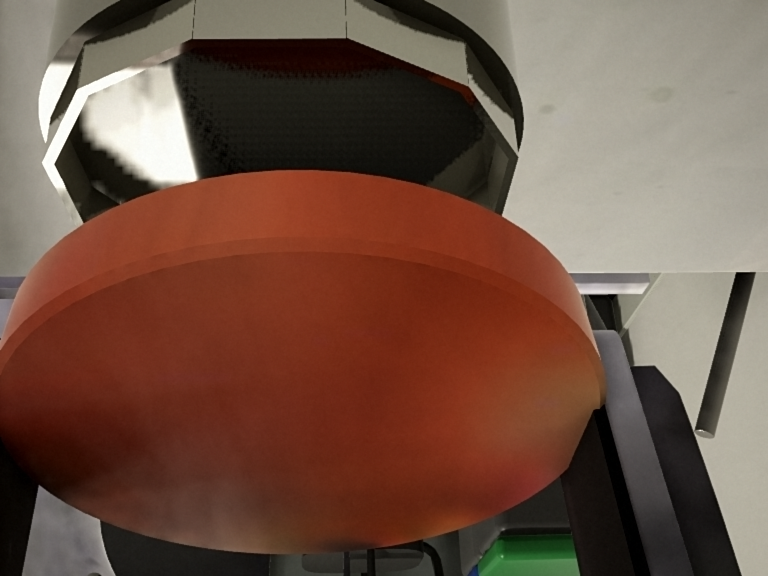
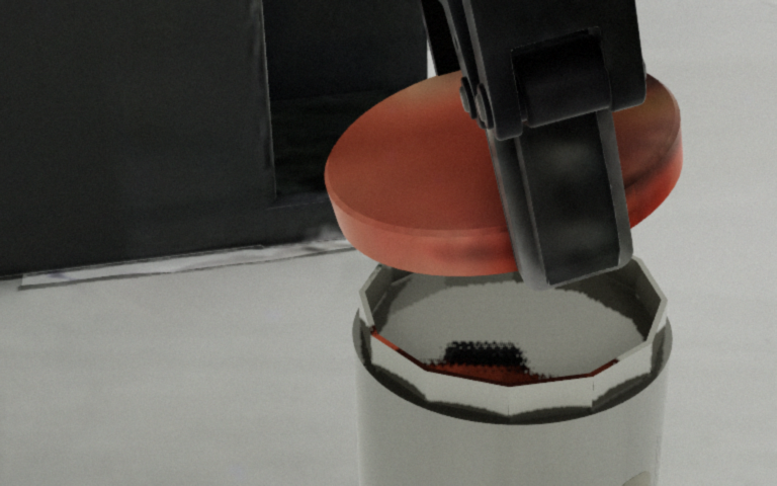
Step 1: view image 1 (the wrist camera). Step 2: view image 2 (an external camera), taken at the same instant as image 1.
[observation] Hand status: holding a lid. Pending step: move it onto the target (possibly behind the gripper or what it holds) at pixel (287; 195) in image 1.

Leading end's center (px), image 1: (305, 372)
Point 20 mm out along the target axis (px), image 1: (285, 315)
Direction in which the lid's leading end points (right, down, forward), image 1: [-0.05, -0.79, 0.62]
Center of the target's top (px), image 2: (511, 295)
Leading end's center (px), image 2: (506, 176)
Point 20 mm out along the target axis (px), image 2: (513, 218)
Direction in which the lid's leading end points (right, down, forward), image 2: [0.22, 0.83, 0.51]
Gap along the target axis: 29.0 mm
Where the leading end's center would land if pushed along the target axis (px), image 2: (504, 289)
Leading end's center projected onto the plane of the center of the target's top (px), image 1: (306, 191)

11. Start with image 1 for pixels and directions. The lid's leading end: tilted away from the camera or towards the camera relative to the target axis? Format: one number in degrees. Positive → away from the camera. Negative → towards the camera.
+11

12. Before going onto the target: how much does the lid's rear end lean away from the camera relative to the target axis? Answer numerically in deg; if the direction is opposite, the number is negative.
-11

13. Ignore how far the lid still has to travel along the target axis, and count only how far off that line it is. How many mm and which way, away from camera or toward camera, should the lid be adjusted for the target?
1.2 mm away from the camera.
